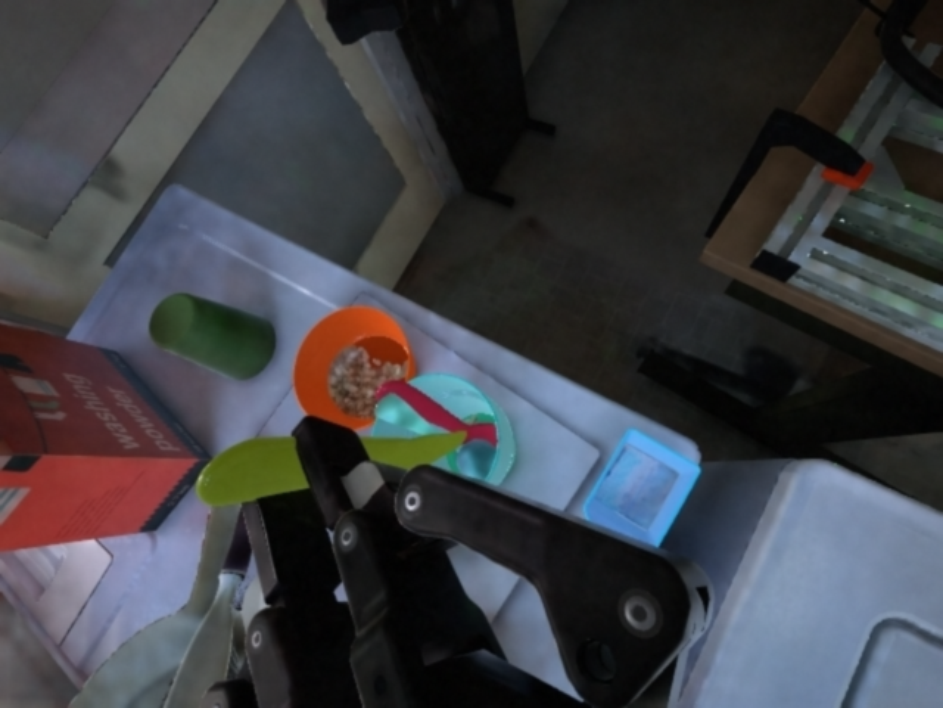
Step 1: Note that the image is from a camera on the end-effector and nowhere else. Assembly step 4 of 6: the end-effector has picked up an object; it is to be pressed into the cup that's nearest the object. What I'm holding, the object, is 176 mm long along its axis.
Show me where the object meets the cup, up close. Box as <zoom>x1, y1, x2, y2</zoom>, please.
<zoom>300, 300, 640, 640</zoom>
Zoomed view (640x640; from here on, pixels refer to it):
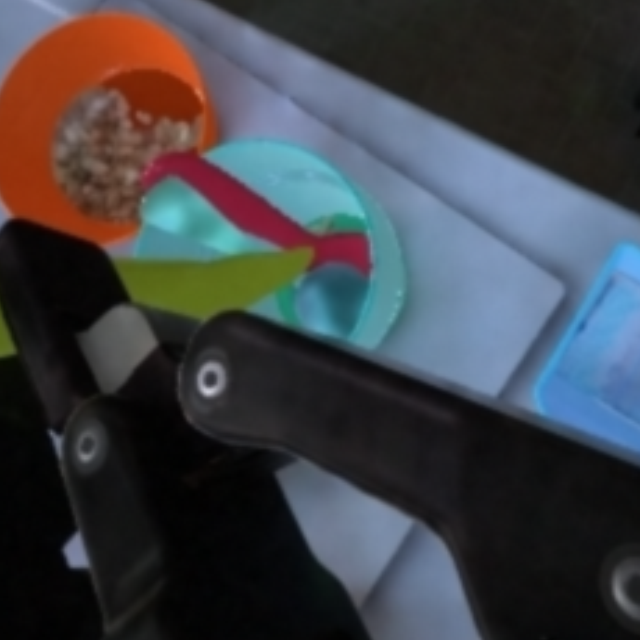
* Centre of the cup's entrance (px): (250, 263)
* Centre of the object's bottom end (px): (306, 267)
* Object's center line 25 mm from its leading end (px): (276, 270)
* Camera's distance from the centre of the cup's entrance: 29.1 cm
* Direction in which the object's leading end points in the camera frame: [0.33, 0.15, 0.93]
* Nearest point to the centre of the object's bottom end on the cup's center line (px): (243, 262)

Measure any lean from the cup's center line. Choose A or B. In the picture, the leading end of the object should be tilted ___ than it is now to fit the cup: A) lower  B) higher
A

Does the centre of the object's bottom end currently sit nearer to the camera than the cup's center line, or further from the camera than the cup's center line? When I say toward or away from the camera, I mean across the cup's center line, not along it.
Nearer

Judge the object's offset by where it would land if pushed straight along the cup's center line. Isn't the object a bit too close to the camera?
Yes

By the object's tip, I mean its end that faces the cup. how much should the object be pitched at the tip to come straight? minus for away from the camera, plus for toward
-4°

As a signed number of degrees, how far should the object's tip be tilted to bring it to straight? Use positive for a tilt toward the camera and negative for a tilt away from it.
-4°
